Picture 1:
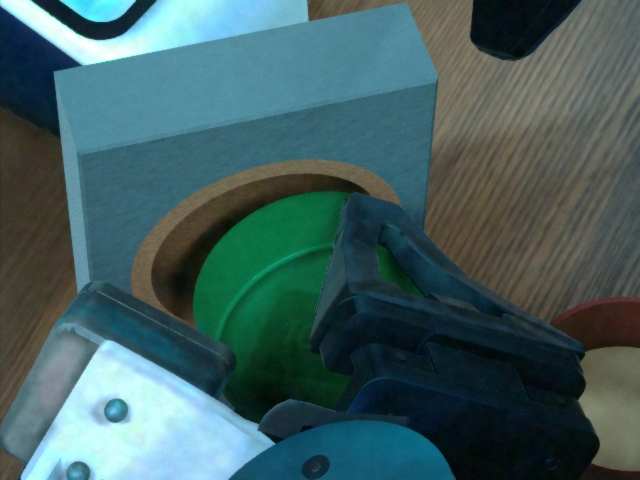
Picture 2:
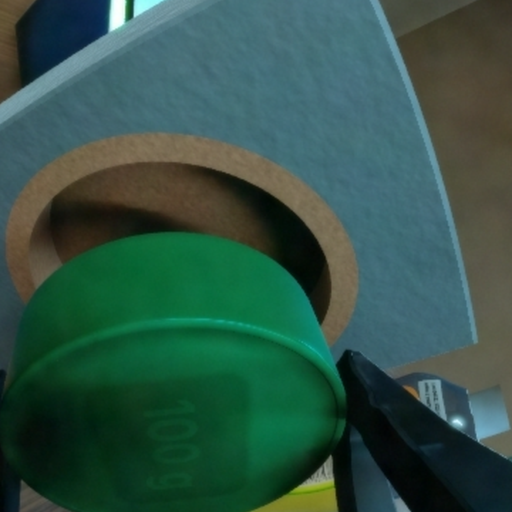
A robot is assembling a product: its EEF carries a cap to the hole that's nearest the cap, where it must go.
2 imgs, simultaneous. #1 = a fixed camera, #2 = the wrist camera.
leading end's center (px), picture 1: (309, 289)
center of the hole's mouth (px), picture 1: (268, 253)
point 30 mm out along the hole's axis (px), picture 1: (297, 337)
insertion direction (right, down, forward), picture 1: [-0.28, -0.76, 0.58]
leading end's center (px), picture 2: (167, 363)
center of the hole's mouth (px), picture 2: (174, 294)
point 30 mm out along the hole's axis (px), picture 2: (147, 412)
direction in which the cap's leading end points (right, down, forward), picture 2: [-0.05, -0.50, 0.86]
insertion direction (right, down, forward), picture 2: [0.18, -0.64, 0.75]
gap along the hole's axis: 11.8 mm
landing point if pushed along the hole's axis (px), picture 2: (176, 323)
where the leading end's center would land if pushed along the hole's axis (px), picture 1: (297, 257)
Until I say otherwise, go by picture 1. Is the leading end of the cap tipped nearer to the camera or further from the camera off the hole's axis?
further
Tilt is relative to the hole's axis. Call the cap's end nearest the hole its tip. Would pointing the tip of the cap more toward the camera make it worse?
No
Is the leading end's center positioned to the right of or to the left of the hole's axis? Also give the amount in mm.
right, 7.4 mm
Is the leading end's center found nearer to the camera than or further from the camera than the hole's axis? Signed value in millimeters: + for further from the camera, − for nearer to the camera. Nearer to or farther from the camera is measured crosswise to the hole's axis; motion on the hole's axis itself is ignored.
6.5
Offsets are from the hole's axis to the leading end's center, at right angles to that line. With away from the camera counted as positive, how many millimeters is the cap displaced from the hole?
6.5 mm
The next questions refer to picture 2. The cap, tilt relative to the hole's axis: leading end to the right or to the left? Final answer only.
left
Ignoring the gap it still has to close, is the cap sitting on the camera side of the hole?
No
